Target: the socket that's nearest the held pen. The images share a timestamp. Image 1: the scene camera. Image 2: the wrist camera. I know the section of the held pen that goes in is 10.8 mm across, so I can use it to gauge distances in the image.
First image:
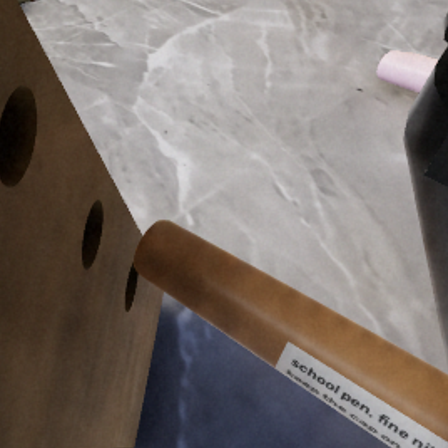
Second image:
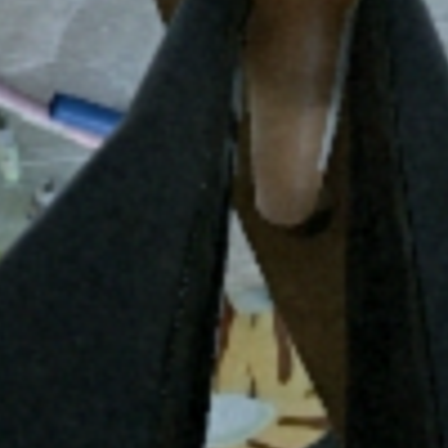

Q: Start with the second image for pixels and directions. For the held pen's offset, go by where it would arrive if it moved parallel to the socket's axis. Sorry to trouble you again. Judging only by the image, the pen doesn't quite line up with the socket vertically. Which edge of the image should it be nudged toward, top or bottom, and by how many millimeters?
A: Top, 0.8 mm
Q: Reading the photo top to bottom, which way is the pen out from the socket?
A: Toward the bottom
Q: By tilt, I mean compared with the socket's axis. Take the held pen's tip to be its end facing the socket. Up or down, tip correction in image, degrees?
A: Up 6°
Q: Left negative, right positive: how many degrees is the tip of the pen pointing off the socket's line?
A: -20°
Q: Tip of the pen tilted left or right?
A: Left
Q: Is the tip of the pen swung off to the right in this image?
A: No.
